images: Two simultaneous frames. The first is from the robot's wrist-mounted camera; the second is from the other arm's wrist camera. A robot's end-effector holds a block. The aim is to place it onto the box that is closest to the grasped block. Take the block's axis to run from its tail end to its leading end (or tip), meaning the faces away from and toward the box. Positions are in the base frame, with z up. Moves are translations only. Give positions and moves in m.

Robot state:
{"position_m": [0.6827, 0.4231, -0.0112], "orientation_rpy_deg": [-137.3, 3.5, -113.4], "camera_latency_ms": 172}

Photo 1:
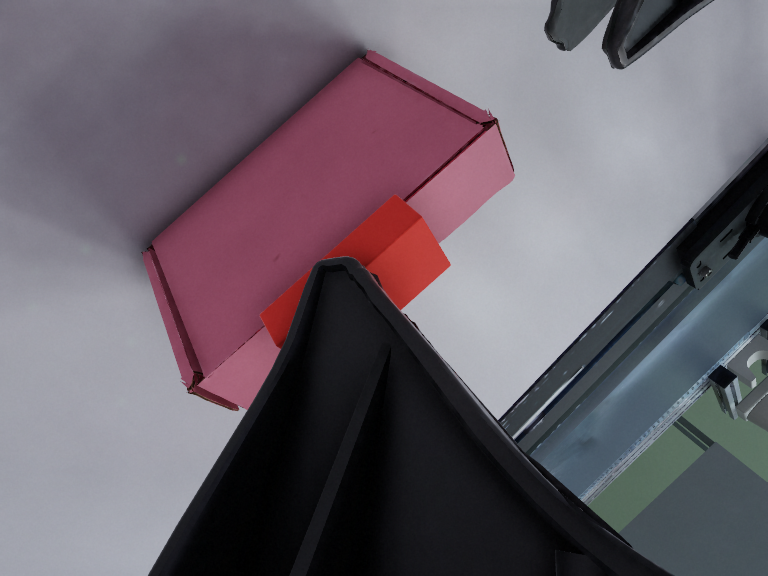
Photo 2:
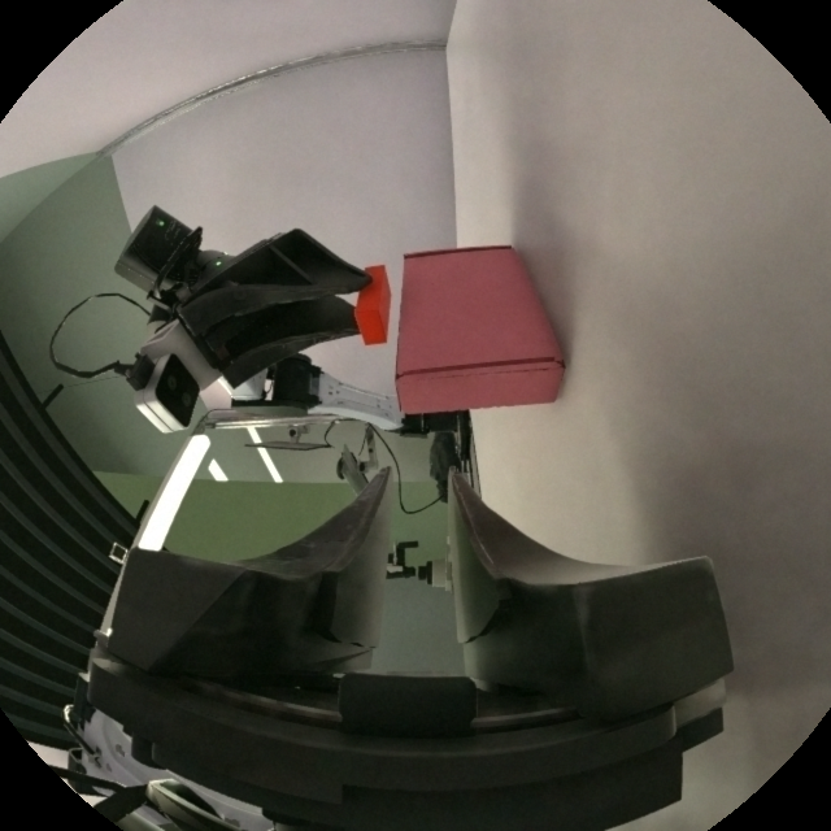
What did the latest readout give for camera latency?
172 ms
